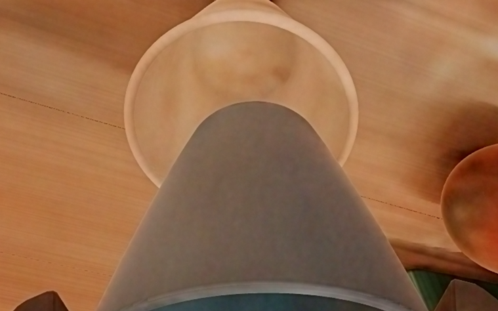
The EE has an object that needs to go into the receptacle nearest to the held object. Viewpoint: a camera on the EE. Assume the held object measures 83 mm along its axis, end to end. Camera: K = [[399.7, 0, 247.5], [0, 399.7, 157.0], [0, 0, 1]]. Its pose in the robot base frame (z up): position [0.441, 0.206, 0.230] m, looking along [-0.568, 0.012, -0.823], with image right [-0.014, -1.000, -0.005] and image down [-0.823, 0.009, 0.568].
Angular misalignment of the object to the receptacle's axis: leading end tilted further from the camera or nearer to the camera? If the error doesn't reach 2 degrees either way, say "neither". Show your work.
Leading end at (254, 152)
50 mm back along its center line: (257, 264)
If it were straight, that would be at (255, 253)
The difference has a component of 11.9 px further from the camera
At about 2.41 px/mm, that's 11.9 / 2.41 = 4.9 mm
Its rear end leans asin(4.9 / 50) = 6° that way, so its leading end points nearer to the camera
Answer: Nearer
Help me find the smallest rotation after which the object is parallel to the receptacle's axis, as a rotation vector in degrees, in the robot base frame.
[-1, 6, 0]
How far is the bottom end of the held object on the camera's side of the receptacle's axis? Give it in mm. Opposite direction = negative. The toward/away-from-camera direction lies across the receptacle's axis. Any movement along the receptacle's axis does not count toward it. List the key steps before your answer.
Leading end at (254, 152), receptacle at (240, 132)
Gap along the axis ≈ 4.6 mm
Pushed straight in, it lands at (254, 146)
Its miss has a component of 13.3 px further from the camera
Scale that way ≈ 2.2 px/mm
Offset = 13.3 / 2.2 = 6.0 mm
Answer: -6.0
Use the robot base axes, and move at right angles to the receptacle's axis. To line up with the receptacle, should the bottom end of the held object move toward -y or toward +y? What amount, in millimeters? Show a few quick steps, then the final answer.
Move to the right ≈ -5.2 mm, along [-0.02, -1.00, 0.00]
Move further from the camera ≈ -6.1 mm, along [-1.00, 0.02, 0.00]
y: -5.2 × -1.0 + -6.1 × 0.02 = 5.1 mm
Answer: +y, 5.1 mm
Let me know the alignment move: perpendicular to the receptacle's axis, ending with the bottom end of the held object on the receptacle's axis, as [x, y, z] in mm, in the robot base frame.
[6.2, 5.1, 0.0]
